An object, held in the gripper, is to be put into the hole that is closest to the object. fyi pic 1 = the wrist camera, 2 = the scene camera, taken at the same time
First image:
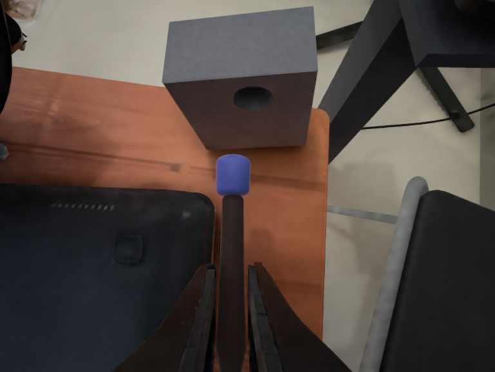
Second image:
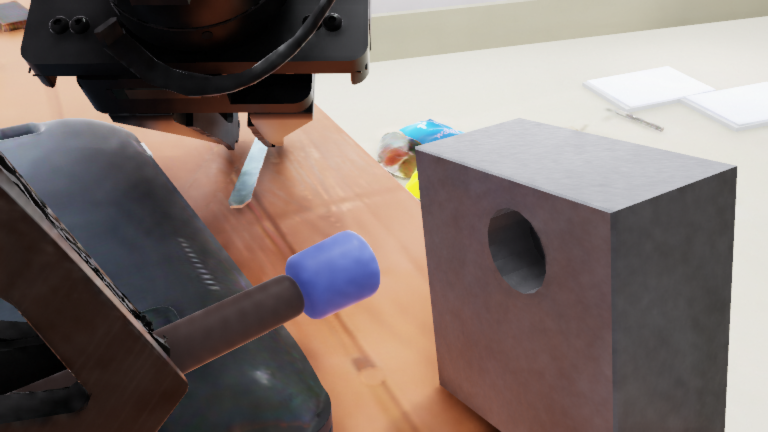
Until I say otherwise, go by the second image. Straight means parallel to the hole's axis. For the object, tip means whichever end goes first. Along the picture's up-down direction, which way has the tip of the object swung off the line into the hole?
Upward

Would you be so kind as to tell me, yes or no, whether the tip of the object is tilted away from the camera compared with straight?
No

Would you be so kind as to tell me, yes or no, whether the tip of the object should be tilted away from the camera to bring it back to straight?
Yes

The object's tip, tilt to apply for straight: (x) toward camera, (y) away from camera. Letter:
y

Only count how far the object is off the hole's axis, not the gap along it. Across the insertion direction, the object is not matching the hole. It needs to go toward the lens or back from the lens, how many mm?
Toward the lens, 3.3 mm.

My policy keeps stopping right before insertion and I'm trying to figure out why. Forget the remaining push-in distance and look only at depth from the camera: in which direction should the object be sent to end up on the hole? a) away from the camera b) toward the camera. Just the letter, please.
b

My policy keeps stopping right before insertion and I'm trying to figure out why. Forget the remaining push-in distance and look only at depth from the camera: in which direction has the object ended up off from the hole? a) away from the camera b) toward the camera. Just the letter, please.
a

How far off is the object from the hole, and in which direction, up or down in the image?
8.1 mm up

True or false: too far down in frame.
False
